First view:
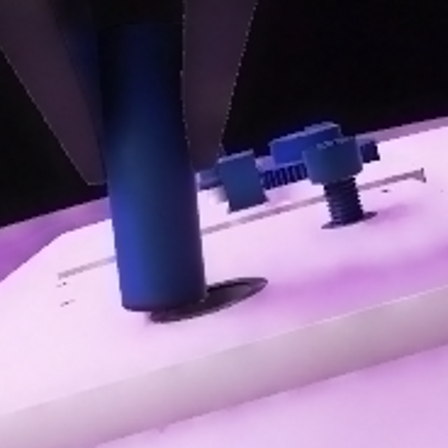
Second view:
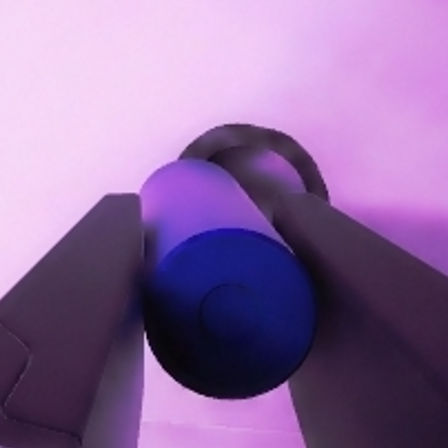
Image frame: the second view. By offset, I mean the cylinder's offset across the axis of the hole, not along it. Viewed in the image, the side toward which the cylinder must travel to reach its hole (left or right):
Right
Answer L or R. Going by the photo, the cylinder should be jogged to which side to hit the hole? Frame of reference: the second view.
R
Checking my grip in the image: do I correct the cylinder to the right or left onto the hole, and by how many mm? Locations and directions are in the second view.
Right, 7.6 mm
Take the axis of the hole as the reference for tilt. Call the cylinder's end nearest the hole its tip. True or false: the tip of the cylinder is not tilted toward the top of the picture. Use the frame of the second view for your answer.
True
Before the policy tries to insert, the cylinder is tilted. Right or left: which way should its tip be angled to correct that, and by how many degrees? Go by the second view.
Right, 10 degrees
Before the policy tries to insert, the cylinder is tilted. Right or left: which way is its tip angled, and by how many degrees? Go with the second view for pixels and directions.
Left, 10 degrees
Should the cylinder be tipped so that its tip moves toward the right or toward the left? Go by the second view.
Its tip should move toward the right.
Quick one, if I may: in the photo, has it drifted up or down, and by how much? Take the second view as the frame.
Down, 1.3 mm
